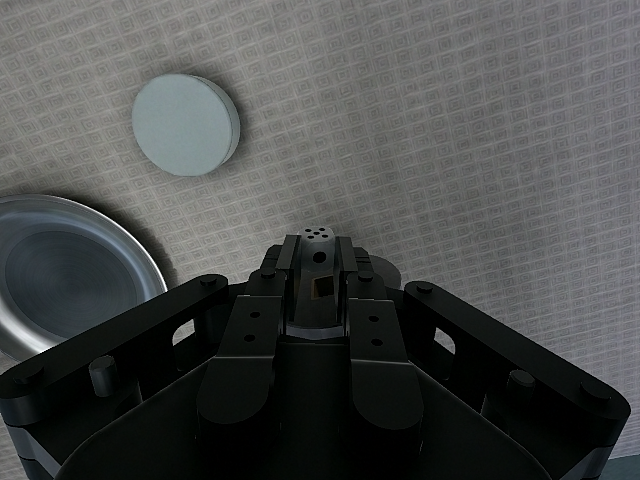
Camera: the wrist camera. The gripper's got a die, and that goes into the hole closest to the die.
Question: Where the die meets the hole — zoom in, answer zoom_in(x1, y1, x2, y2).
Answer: zoom_in(260, 210, 360, 310)
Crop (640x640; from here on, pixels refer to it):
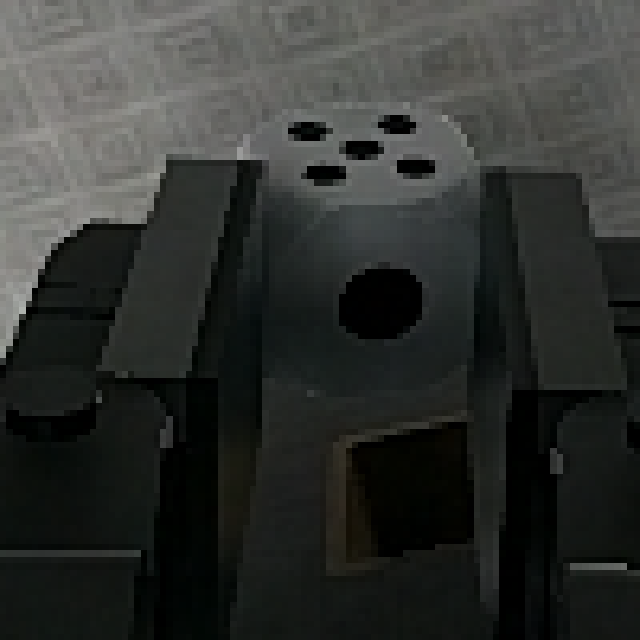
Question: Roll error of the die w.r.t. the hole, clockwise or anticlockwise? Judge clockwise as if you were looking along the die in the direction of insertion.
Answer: anticlockwise
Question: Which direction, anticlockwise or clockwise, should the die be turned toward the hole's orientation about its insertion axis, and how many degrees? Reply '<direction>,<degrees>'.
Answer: clockwise,10.9
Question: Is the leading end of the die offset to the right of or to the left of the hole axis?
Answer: left
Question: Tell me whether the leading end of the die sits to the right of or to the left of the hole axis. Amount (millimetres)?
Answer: 5 mm left
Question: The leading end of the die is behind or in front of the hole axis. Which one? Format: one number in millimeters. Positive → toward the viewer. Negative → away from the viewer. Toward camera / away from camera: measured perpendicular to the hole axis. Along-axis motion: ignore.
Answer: -3
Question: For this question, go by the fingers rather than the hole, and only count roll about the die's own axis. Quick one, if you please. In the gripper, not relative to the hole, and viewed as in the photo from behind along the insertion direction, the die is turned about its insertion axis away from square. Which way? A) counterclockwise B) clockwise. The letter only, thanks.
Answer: A
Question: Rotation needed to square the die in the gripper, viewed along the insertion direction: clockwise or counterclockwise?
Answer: Clockwise
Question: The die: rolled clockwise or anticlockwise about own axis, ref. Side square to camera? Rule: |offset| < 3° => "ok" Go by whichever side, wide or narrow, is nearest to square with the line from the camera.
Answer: anticlockwise
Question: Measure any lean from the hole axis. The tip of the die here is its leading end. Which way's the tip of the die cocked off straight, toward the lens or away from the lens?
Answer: Away
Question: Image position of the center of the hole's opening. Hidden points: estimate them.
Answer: (464, 477)
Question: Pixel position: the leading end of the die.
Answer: (357, 341)
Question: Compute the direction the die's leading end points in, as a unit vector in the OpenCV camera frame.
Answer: [-0.02, 0.87, 0.49]
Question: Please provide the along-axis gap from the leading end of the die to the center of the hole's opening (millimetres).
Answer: 12
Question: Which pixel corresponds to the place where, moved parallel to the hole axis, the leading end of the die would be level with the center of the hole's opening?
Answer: (393, 477)
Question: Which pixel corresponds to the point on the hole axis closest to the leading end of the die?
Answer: (429, 339)
